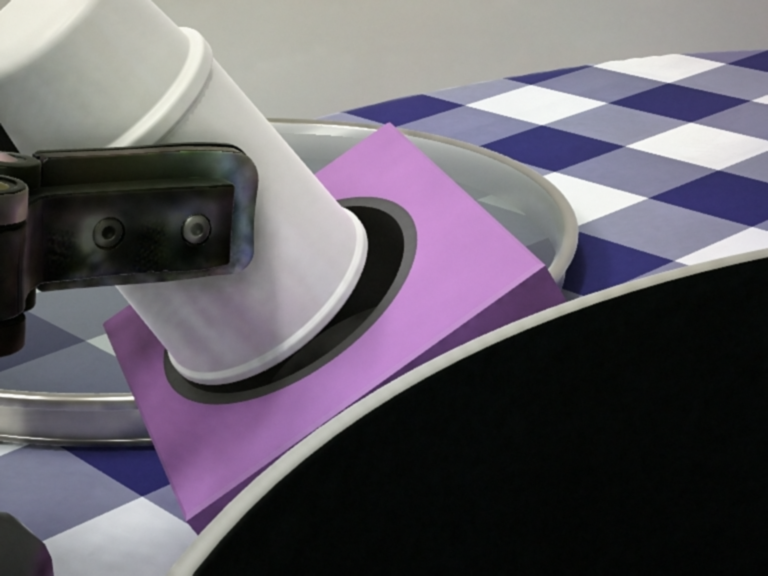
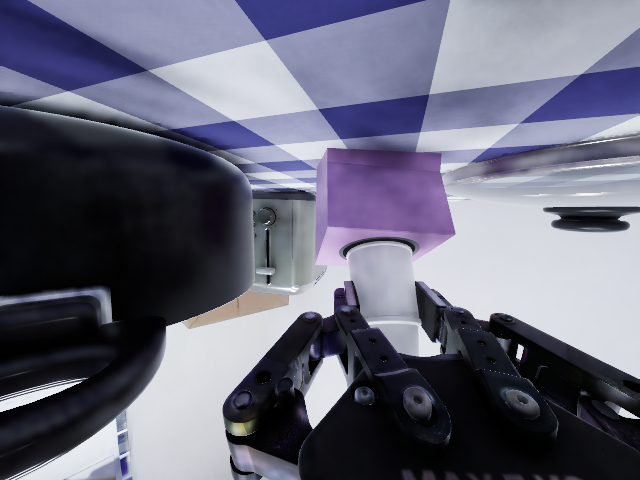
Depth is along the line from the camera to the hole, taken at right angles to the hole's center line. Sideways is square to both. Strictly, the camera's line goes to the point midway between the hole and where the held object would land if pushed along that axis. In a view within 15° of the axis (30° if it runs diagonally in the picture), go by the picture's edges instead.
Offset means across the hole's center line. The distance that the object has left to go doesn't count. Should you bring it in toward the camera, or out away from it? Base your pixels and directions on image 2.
Out away from it
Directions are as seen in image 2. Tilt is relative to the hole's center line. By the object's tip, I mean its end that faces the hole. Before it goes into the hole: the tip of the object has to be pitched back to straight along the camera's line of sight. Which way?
Toward the lens
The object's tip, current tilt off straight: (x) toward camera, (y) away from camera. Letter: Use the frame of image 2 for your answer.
y
